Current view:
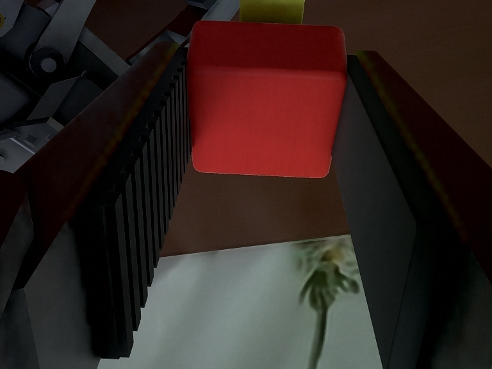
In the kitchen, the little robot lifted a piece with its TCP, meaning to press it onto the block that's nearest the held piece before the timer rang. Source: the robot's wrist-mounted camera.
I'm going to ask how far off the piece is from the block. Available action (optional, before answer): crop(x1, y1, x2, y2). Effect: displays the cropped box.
crop(110, 0, 360, 250)
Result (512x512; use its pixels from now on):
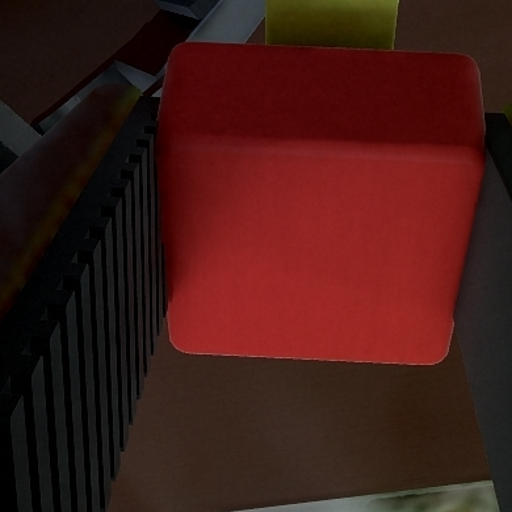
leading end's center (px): (317,162)
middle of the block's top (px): (325,103)
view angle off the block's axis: 37 degrees
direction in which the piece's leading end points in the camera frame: [0.05, -0.79, 0.62]
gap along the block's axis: 7 mm
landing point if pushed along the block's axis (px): (320,122)
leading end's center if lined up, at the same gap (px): (322,143)

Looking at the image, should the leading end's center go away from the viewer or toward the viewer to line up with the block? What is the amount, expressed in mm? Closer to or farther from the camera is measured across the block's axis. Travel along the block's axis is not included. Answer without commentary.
toward, 3 mm

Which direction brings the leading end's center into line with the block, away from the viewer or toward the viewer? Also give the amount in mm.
toward, 3 mm

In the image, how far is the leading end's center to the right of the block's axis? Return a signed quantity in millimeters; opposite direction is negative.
0

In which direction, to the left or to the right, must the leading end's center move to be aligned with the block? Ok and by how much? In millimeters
0 mm

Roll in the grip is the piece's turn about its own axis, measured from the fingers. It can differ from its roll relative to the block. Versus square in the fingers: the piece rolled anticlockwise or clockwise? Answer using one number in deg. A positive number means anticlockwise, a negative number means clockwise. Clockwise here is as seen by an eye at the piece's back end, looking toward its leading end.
0

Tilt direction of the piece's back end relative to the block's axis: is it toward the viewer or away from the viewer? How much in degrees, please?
away, 1 degree

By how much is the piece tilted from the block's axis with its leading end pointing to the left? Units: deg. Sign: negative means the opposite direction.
1

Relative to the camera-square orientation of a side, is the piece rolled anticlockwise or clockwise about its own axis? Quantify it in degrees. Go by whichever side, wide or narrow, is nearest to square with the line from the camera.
clockwise, 1 degree

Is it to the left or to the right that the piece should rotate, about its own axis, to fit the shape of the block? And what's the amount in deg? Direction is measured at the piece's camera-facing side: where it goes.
0 degrees
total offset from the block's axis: 3 mm
